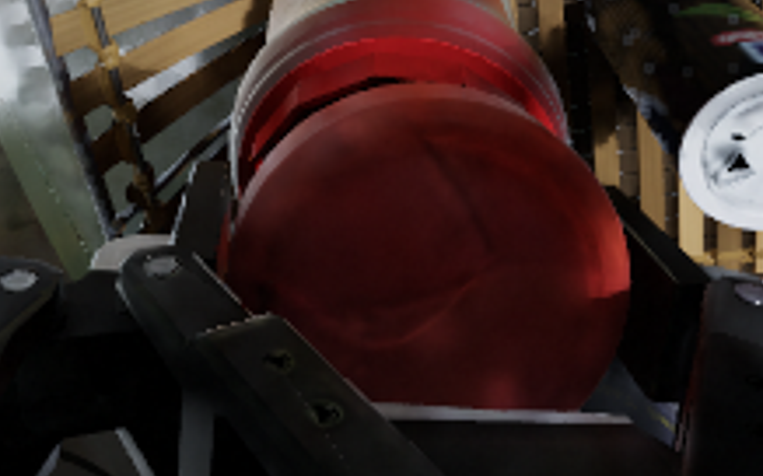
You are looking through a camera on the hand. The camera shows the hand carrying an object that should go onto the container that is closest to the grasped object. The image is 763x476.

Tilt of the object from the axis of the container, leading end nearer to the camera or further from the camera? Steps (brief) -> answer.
Leading end at (416, 263)
10 mm back along its center line: (427, 290)
If it were straight, that would be at (419, 303)
The difference has a component of 11.1 px nearer to the camera
At about 4.88 px/mm, that's 11.1 / 4.88 = 2.3 mm
Its tail end leans asin(2.3 / 10) = 13° that way, so its leading end points further from the camera
=> Further
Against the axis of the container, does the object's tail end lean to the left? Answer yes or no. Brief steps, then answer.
Leading end at (416, 263)
10 mm back along its center line: (427, 290)
If it were straight, that would be at (419, 303)
The difference has a component of 8.6 px to the right
At about 6.24 px/mm, that's 8.6 / 6.24 = 1.4 mm
Its tail end leans asin(1.4 / 10) = 8° that way, so its leading end points to the left
=> No
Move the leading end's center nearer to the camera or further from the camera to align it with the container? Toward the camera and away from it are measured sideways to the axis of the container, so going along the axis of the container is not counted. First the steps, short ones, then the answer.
Leading end at (416, 263), container at (397, 216)
Gap along the axis ≈ 11.0 mm
Pushed straight on, it lands at (414, 225)
Its miss has a component of 8.9 px further from the camera
Scale that way ≈ 4.46 px/mm
Offset = 8.9 / 4.46 = 2.0 mm
=> Nearer
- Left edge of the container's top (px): (244, 219)
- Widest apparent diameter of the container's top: 315 px
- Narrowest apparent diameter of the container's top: 259 px
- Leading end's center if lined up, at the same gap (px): (399, 254)
